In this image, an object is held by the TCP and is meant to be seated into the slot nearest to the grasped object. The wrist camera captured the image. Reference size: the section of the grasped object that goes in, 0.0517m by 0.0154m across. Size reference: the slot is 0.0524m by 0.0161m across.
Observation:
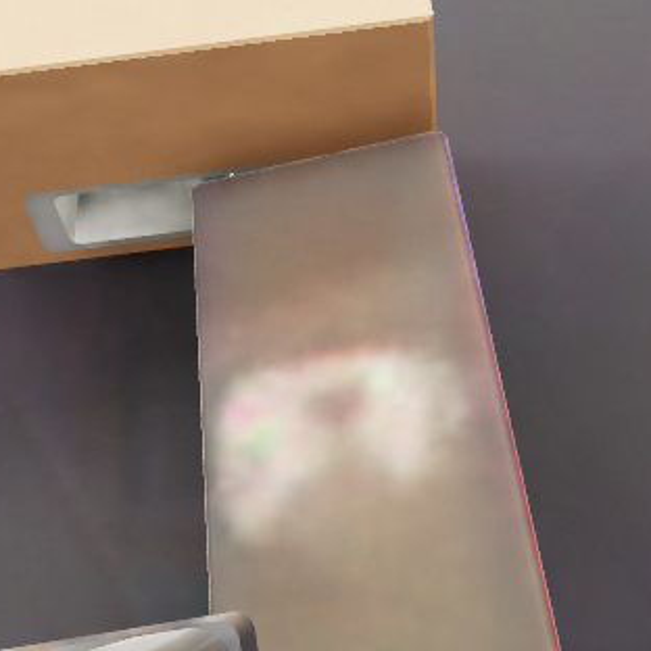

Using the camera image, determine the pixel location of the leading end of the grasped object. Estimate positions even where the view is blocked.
(323, 173)

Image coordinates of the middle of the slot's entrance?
(186, 206)

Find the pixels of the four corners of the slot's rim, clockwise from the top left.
(52, 197), (308, 165), (316, 214), (72, 244)

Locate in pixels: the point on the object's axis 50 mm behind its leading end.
(352, 407)

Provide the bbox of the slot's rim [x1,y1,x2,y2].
[52, 165, 316, 244]

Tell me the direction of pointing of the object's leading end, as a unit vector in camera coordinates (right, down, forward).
[-0.10, -0.78, 0.62]

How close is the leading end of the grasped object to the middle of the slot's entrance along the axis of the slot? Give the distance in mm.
2.1 mm

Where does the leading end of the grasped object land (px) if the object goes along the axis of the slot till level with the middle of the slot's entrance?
(322, 166)

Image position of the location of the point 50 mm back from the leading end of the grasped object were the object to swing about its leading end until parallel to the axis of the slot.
(347, 395)

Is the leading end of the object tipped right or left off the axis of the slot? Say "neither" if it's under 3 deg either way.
neither

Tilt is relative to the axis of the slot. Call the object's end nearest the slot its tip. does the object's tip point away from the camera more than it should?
no

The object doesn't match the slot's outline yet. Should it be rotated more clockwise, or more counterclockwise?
It should be rotated more clockwise.

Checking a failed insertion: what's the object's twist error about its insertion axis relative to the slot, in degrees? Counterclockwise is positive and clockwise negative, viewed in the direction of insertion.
7°

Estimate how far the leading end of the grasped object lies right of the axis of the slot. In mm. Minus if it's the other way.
28.1

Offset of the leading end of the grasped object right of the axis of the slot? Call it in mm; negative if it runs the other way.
28.1

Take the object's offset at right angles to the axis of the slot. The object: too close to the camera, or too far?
Too close

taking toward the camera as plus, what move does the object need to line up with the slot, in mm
-10.2 mm
